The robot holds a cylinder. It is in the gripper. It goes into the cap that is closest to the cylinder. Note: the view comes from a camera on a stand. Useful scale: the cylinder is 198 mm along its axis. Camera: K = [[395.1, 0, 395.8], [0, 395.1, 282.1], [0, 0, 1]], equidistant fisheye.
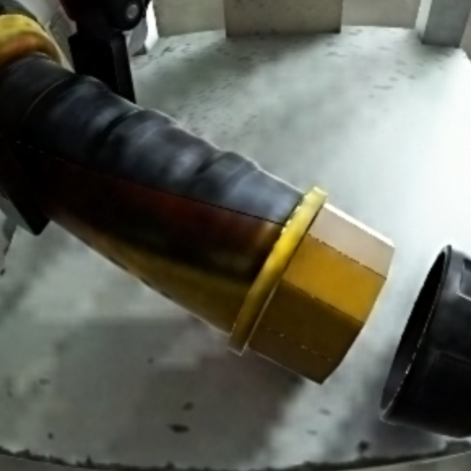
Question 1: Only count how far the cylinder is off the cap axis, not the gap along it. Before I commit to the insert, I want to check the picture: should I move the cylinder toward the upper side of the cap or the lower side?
Move it toward the upper side in the picture.

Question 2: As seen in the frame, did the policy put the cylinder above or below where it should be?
Below

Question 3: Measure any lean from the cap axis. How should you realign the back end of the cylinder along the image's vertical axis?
Tilt it down

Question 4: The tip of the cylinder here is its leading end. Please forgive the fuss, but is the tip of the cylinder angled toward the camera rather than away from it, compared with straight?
No

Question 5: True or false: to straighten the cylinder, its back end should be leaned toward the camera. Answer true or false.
false
